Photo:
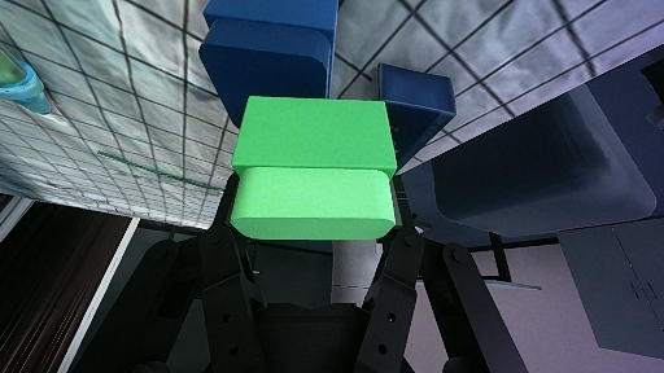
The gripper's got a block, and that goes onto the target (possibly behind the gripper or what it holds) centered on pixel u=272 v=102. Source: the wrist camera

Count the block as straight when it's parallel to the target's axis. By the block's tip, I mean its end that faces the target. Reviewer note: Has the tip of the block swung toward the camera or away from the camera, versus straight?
The tip has swung 5° away from the camera.
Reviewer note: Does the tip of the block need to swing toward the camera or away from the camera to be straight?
The tip needs to swing 5° toward the camera.
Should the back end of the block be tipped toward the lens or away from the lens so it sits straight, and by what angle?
Away from the lens, 5°
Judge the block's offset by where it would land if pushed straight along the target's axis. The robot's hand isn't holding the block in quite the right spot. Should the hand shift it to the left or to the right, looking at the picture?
It should shift it to the left.
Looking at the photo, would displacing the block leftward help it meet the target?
Yes
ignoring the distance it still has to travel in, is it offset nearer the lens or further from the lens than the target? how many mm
further from the lens, 5.4 mm
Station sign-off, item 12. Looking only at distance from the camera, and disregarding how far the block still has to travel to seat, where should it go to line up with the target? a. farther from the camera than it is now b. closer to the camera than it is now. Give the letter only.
b
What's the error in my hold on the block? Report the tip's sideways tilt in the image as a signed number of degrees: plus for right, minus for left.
-4°
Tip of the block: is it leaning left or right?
Left.
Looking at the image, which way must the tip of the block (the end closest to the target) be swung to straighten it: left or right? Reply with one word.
right
